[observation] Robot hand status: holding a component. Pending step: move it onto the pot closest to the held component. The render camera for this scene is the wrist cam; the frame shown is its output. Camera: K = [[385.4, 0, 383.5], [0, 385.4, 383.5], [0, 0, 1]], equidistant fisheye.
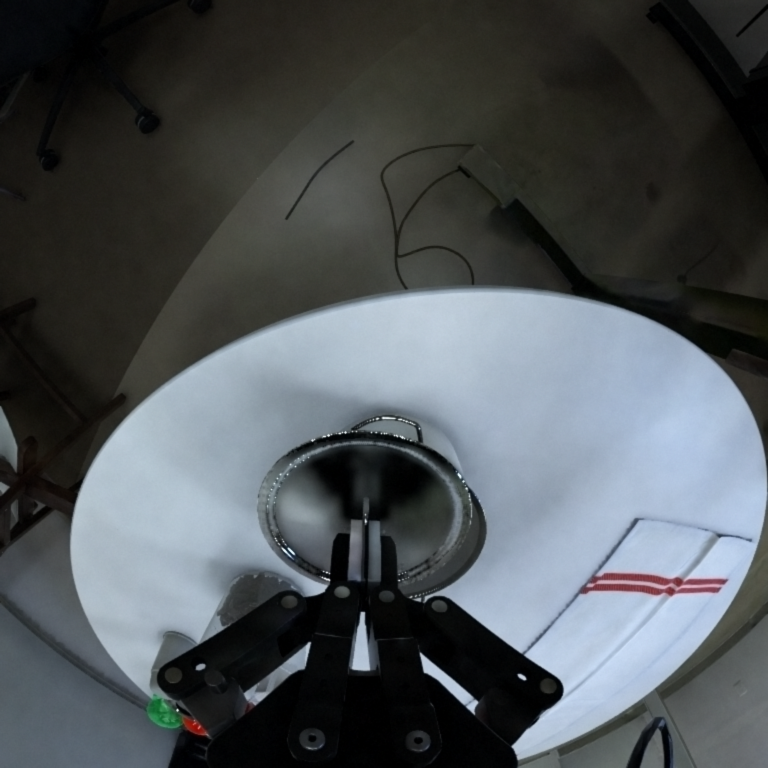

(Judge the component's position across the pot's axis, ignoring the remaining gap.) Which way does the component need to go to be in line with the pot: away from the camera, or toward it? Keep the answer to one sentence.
It needs to go away from the camera.
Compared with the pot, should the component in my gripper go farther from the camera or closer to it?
It should go farther from the camera.
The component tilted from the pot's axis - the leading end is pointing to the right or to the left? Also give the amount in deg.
0°
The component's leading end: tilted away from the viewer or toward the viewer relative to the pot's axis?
Toward
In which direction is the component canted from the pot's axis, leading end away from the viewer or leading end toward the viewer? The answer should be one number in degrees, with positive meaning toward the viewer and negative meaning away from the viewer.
3
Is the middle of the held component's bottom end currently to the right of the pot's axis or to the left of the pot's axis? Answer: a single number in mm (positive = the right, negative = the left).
-13.8
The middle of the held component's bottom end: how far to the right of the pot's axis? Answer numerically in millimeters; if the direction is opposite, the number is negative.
-13.8
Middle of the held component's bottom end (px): (363, 520)
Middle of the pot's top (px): (392, 542)
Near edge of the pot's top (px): (393, 460)
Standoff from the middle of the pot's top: 4.7 mm
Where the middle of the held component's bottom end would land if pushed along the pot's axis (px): (364, 514)
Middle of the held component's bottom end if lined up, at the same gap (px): (393, 548)
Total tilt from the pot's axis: 3°
